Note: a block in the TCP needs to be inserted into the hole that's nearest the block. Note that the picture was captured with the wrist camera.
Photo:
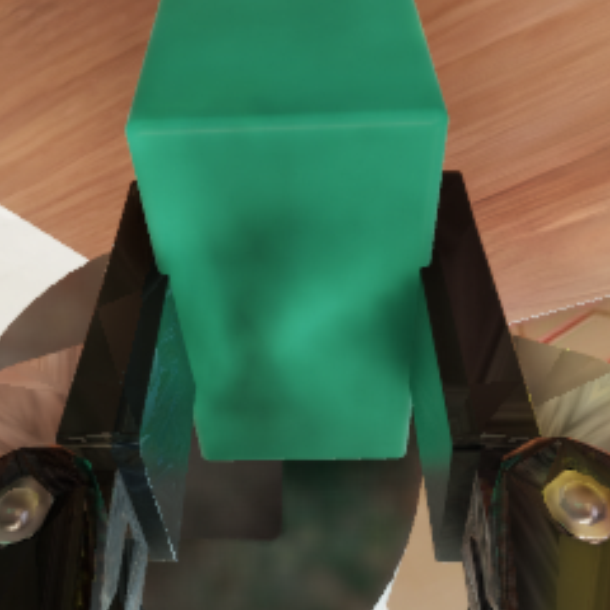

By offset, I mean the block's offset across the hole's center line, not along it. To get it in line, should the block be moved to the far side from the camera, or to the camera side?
To the camera side, 1.5 mm.
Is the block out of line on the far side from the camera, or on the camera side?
On the far side from the camera, 1.5 mm.
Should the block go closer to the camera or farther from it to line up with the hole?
Closer
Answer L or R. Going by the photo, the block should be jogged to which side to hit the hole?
L
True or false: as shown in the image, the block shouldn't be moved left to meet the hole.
False
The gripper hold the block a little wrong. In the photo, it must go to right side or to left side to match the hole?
Left side
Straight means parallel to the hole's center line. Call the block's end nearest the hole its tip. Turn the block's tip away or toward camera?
away
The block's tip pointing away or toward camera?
toward
